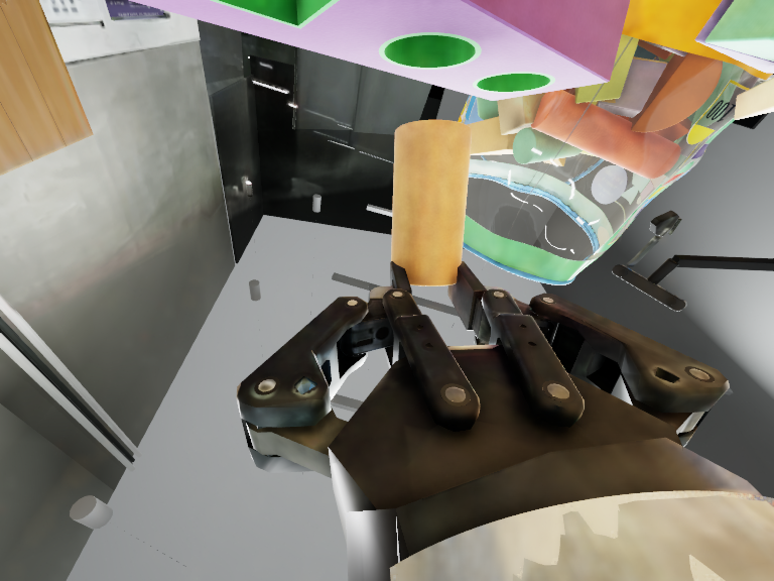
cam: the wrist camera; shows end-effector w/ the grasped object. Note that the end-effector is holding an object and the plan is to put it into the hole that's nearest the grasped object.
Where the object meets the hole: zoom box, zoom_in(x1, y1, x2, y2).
zoom_in(250, 0, 630, 380)
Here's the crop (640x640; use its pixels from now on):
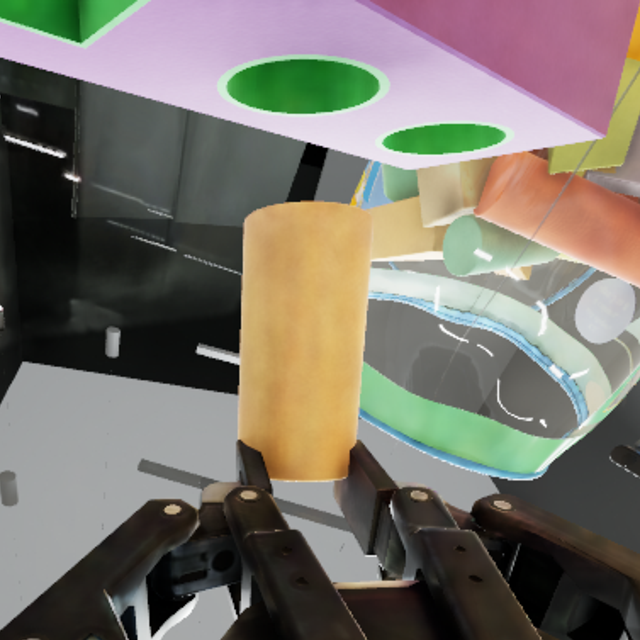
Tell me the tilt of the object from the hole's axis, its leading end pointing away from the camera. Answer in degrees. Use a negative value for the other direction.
8
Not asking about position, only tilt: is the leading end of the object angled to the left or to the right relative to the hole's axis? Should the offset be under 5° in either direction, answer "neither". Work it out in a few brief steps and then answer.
Leading end at [308, 220]
50 mm back along its center line: [299, 392]
If it were straight, that would be at [295, 389]
The difference has a component of 4.1 px to the right
At about 3.09 px/mm, that's 4.1 / 3.09 = 1.3 mm
Its back end leans asin(1.3 / 50) = 1° that way, so its leading end points to the left
Answer: neither
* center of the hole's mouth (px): [301, 90]
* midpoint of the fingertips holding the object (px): [296, 464]
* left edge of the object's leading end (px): [244, 221]
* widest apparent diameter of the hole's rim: 153 px
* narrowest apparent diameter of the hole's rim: 55 px
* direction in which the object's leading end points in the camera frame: [0.02, -0.97, -0.23]
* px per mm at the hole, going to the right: 3.7
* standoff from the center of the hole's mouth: 30.9 mm
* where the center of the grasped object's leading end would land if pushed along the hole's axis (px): [317, 94]
